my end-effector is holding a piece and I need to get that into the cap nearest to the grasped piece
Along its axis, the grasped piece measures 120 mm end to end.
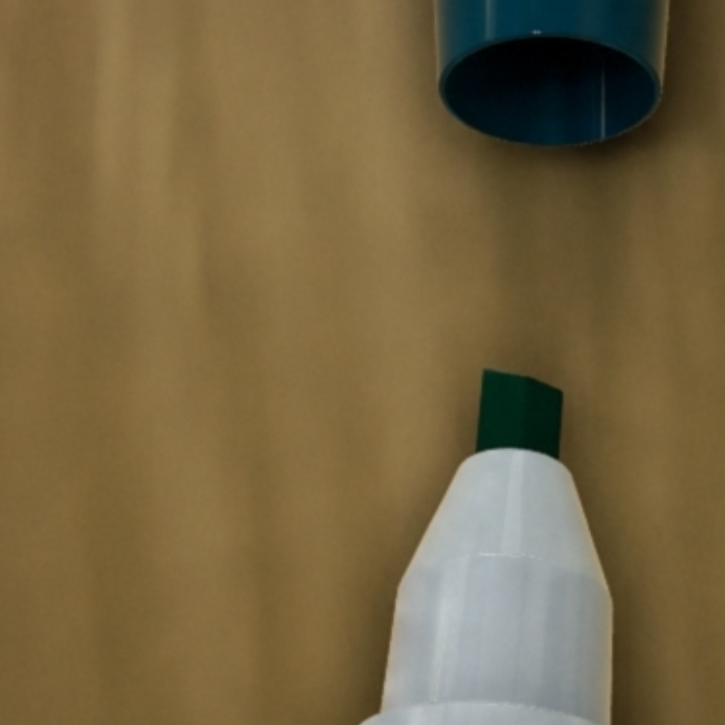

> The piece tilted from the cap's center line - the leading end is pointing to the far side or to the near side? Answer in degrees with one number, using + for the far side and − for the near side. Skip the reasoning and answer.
6

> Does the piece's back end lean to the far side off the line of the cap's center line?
no

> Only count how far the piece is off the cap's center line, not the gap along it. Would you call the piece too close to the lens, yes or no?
No

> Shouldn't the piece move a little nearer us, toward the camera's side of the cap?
Yes

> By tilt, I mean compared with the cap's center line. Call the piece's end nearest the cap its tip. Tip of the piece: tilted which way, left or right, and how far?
3° to the right

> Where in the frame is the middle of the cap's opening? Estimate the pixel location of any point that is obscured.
(549, 92)

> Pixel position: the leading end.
(515, 366)

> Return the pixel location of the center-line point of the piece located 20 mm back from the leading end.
(489, 679)

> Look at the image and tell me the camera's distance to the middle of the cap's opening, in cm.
14.6 cm

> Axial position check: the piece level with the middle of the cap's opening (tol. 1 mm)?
no

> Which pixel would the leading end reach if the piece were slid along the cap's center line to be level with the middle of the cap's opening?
(521, 99)

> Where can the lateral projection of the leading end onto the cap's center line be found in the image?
(545, 360)

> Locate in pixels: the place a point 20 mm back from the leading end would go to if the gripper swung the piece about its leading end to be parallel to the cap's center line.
(508, 693)
